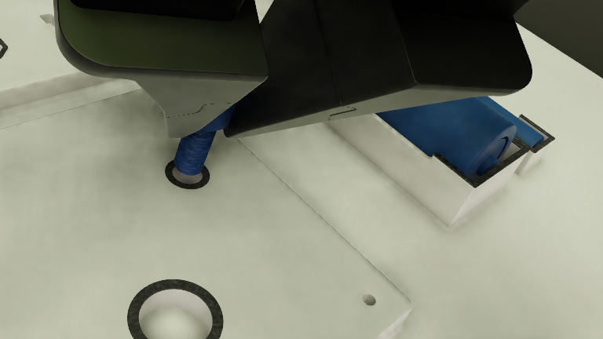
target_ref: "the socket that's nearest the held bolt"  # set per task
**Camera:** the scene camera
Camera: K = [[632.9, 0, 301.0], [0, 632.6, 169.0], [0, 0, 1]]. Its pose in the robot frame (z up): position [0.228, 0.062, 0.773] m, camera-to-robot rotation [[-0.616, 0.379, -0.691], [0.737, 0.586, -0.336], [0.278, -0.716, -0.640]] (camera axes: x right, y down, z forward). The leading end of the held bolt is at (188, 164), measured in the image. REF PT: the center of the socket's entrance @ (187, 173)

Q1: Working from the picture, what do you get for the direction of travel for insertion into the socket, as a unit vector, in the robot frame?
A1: [0.00, 0.00, -1.00]
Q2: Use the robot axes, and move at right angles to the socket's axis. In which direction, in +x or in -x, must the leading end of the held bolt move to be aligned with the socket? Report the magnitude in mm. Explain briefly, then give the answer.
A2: Move right ≈ 0.4 mm, along [-0.63, 0.78, 0.00]
Move away from the camera ≈ 2.4 mm, along [-0.78, -0.63, 0.00]
x: 0.4 × -0.63 + 2.4 × -0.78 = -2.1 mm
Answer: -x, 2.1 mm
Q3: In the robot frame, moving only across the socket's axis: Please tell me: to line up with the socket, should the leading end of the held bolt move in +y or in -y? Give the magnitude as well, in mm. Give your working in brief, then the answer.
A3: Move right ≈ 0.4 mm, along [-0.63, 0.78, 0.00]
Move away from the camera ≈ 2.4 mm, along [-0.78, -0.63, 0.00]
y: 0.4 × 0.78 + 2.4 × -0.63 = -1.2 mm
Answer: -y, 1.2 mm
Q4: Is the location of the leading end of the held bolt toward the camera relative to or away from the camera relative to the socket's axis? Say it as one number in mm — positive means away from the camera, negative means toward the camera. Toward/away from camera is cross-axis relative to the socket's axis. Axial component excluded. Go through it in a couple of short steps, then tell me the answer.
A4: Bottom at (188, 164), socket at (187, 173)
Gap along the axis ≈ 5.6 mm
Pushed straight in, it lands at (184, 178)
Its miss has a component of 5.8 px toward the camera
Scale that way ≈ 2.38 px/mm
Offset = 5.8 / 2.38 = 2.4 mm
Answer: -2.4
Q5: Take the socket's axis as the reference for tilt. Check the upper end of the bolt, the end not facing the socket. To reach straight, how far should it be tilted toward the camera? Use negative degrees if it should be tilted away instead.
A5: -6°
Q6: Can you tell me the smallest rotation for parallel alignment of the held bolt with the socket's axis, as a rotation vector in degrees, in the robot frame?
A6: [6, -2, 0]
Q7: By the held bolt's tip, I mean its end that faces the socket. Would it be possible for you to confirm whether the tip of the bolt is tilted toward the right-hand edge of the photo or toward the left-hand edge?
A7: It is tilted toward the left-hand edge.
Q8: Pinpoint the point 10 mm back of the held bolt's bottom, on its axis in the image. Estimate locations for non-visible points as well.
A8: (195, 141)
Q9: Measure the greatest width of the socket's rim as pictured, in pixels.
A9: 31 px
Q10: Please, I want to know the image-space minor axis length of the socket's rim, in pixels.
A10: 21 px
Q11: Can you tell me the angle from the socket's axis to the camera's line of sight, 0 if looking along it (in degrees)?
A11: 47 degrees
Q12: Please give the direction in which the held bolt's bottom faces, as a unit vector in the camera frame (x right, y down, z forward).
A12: [-0.33, 0.63, 0.70]
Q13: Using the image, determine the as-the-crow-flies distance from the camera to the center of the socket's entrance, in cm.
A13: 18.7 cm
